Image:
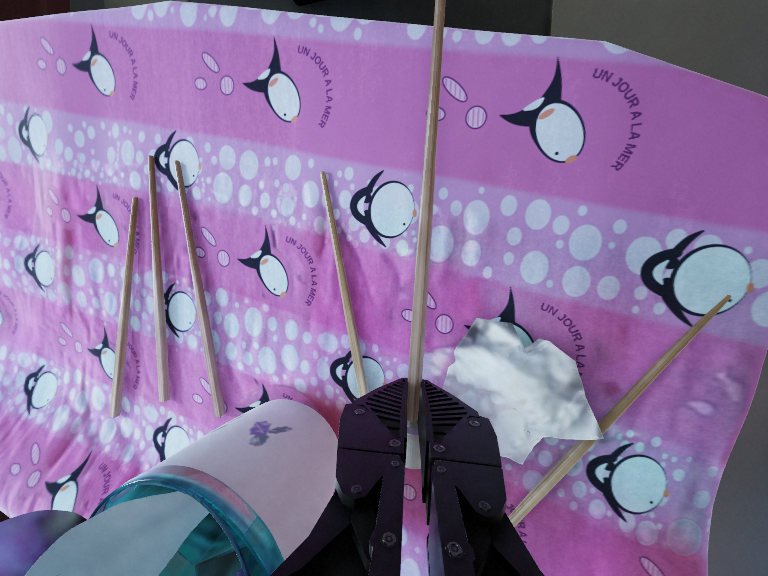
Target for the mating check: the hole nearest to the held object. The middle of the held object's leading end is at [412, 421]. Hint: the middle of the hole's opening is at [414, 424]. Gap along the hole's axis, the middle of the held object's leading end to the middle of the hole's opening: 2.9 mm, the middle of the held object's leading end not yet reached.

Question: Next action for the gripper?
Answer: Twist the held object 16.1° anticlockwise, as seen from its tail end. Shift the held object 2 mm to the right and 2 mm away from the viewer. Then push it straight in.
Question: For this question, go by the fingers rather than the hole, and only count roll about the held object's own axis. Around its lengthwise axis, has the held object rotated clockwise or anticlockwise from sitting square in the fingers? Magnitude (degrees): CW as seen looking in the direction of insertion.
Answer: Hard to tell from this view: somewhere between 31.0° clockwise and 3.0° anticlockwise. I'd look again from closer, or from another side.
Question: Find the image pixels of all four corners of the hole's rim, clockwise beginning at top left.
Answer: [408, 419], [421, 421], [420, 429], [406, 427]
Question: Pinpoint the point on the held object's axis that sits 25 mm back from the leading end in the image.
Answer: [414, 383]
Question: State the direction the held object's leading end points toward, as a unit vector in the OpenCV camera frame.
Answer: [-0.05, 0.99, 0.15]
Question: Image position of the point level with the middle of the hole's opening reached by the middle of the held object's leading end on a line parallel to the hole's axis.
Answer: [411, 425]
